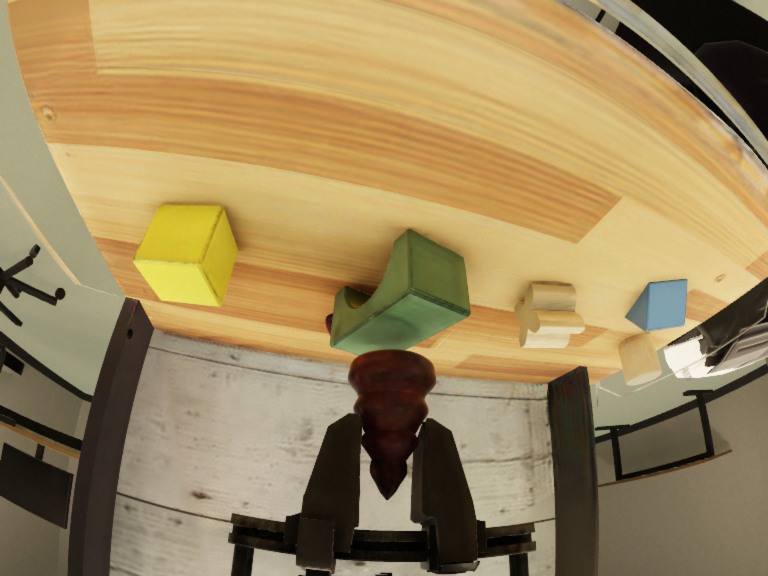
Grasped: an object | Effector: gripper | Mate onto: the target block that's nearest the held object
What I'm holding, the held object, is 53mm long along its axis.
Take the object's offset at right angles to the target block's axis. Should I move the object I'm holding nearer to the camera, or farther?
I should move it farther.
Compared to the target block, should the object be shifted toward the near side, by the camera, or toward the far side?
Toward the far side, 2 mm.
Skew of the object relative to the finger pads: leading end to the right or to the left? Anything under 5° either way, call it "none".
none
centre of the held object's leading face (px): (392, 361)
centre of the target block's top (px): (393, 334)
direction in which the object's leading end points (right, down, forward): [0.04, -0.84, 0.53]
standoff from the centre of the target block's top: 13 mm
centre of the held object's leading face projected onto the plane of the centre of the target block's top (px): (393, 331)
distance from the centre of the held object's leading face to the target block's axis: 2 mm
